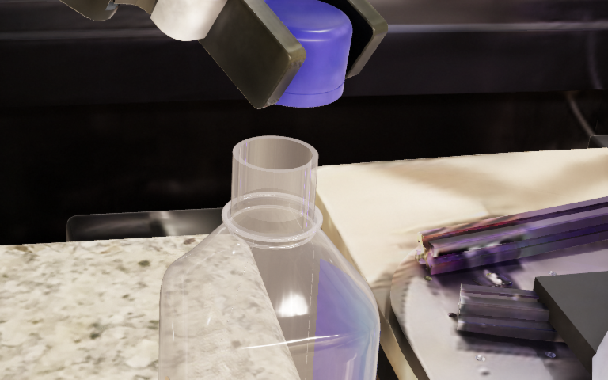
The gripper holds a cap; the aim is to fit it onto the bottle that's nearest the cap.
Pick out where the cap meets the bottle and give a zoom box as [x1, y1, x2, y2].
[110, 0, 400, 290]
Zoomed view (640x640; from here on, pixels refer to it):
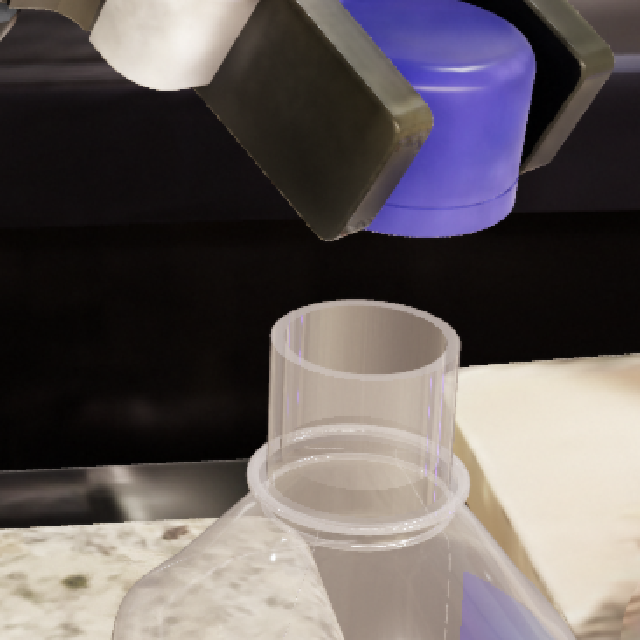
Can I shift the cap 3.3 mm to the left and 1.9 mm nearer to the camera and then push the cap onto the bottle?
No. Swing the cap's upper end 3 deg to the left and 3 deg further from the camera, pivoting on its bottom. Then make that move, and push it straight on.
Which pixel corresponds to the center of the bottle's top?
[365, 339]
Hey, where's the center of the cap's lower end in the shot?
[400, 187]
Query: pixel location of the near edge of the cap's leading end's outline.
[397, 236]
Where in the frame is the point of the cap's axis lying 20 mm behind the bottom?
[418, 43]
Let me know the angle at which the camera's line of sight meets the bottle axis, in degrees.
65 deg
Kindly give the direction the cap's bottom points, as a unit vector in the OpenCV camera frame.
[-0.12, 0.86, 0.49]
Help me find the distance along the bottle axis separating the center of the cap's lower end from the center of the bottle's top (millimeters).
21.1 mm
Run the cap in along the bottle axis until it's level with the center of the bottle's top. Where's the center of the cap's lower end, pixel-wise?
[390, 334]
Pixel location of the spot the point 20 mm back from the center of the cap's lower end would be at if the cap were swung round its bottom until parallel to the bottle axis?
[409, 40]
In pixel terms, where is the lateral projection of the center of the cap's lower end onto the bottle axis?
[374, 191]
